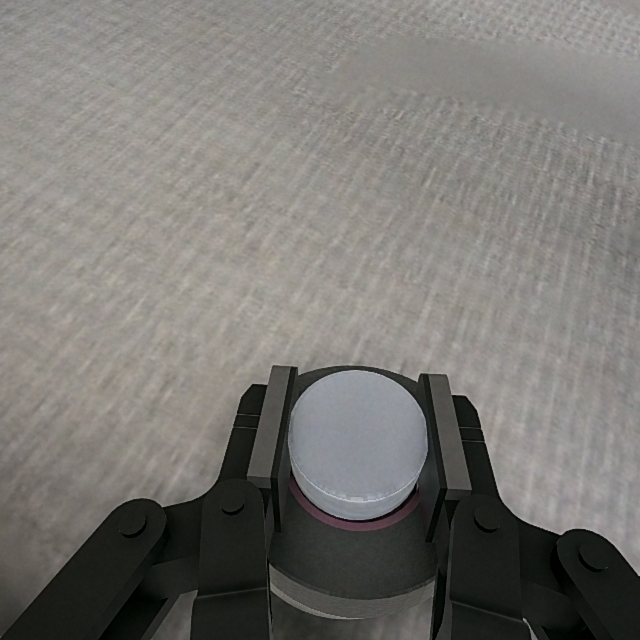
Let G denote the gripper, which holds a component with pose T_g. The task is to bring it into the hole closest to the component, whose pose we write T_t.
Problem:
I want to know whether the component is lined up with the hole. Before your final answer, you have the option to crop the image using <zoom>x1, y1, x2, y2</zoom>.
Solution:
<zoom>240, 360, 460, 580</zoom>
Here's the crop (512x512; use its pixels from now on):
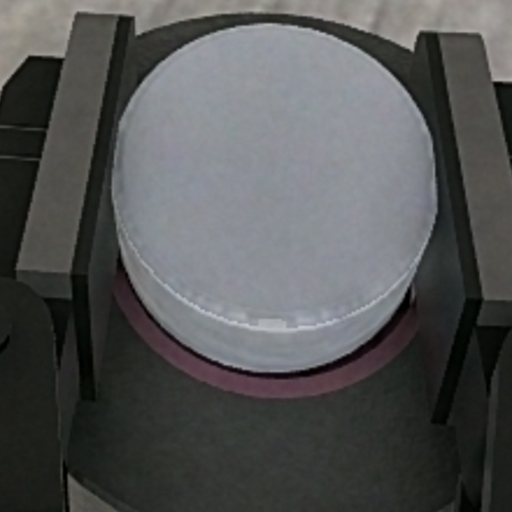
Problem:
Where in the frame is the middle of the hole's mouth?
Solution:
(270, 230)
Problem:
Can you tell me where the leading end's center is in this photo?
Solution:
(267, 220)
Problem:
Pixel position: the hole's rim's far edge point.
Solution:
(282, 109)
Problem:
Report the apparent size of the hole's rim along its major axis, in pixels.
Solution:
304 px
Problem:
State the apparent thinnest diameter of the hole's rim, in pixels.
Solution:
267 px
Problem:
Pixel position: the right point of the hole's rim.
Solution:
(423, 250)
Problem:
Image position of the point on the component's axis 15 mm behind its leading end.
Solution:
(274, 166)
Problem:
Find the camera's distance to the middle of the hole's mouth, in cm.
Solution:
14.1 cm
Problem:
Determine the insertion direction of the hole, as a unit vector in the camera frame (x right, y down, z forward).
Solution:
[-0.01, 0.73, 0.68]
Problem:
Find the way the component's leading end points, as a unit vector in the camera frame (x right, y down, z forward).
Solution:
[0.01, 0.60, 0.80]
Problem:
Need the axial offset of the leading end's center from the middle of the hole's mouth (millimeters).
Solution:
3.0 mm
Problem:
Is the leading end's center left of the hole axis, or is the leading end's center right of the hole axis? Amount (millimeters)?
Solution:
Left, 0.5 mm
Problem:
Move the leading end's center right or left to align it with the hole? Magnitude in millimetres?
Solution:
Right, 0.5 mm
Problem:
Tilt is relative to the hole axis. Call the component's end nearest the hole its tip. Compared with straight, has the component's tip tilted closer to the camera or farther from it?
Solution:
Farther from the camera.
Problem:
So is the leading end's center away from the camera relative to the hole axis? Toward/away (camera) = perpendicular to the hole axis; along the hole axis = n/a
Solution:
No
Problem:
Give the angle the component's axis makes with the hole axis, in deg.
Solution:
10 degrees
